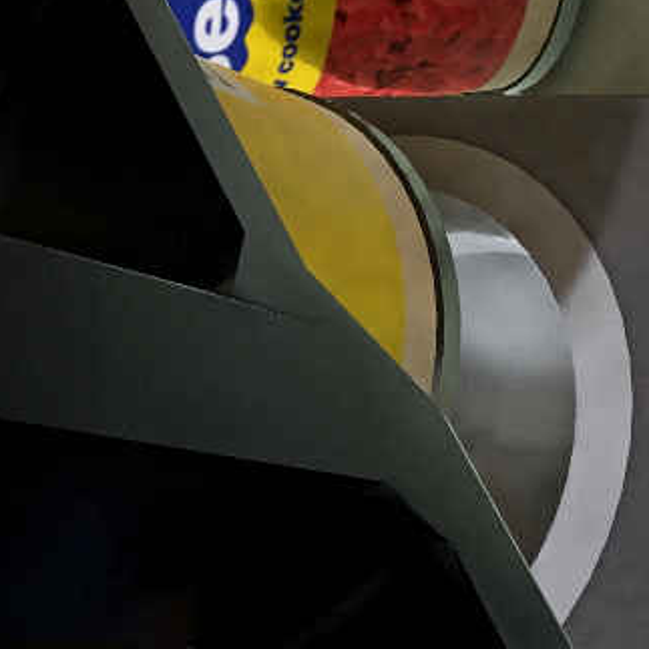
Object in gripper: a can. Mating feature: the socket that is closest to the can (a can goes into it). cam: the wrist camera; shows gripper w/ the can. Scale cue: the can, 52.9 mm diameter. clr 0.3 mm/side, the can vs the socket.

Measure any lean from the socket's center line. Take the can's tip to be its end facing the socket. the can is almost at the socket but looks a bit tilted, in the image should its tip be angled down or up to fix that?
its tip should be angled down.
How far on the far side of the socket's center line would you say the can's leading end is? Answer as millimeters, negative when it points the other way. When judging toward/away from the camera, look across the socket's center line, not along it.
5.0
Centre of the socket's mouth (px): x=343, y=430
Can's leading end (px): x=234, y=352
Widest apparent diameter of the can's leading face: 540 px
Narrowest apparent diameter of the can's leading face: 410 px
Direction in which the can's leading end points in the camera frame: [0.59, 0.19, 0.79]
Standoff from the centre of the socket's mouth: 14.7 mm
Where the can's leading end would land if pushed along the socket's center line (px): x=319, y=387
